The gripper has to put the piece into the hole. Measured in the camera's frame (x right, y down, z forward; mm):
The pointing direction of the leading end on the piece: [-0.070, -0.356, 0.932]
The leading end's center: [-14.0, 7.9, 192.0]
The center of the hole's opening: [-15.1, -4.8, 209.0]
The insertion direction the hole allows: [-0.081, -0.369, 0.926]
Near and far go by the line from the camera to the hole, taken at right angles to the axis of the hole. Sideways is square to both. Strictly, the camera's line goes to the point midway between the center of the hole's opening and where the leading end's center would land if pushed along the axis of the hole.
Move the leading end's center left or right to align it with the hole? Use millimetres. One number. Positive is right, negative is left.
0.7

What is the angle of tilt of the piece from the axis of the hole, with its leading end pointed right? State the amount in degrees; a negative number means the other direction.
1

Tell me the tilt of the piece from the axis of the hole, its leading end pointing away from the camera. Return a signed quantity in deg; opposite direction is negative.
1

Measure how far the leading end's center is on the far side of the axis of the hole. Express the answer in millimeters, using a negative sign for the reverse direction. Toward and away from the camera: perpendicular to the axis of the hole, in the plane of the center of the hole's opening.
5.5
